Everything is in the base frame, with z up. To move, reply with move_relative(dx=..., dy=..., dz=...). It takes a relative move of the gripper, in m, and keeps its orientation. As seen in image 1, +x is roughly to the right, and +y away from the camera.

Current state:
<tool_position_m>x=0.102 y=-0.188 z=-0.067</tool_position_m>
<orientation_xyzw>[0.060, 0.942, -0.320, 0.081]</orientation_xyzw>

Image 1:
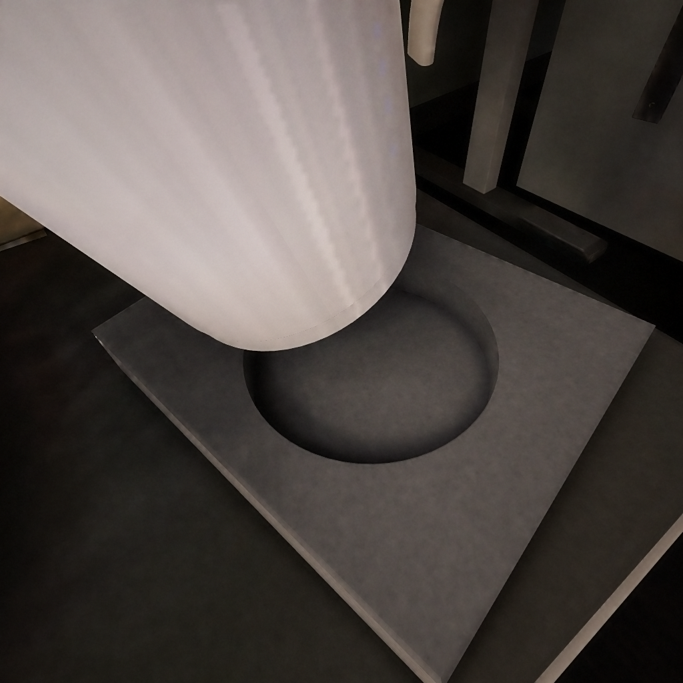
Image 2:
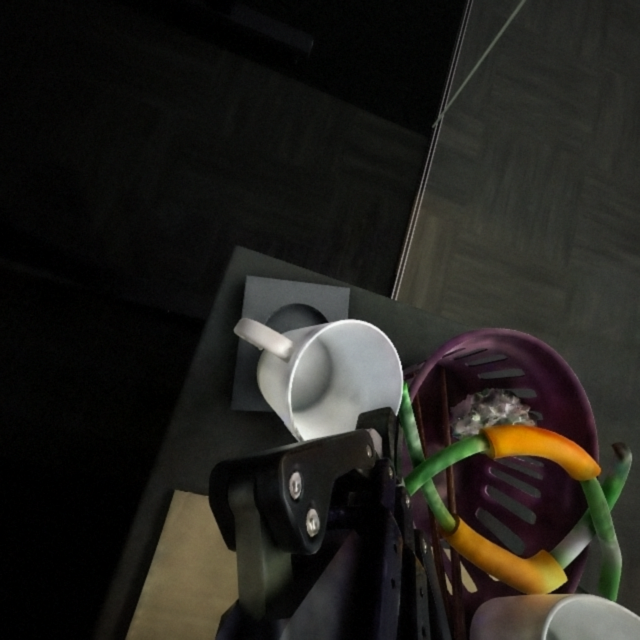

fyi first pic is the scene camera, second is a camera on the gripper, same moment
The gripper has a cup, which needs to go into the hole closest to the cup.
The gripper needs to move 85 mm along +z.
move_relative(dx=0.000, dy=0.000, dz=0.085)
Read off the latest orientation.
[0.060, 0.942, -0.320, 0.081]
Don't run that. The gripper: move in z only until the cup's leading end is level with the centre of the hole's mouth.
move_relative(dx=0.000, dy=0.000, dz=-0.022)
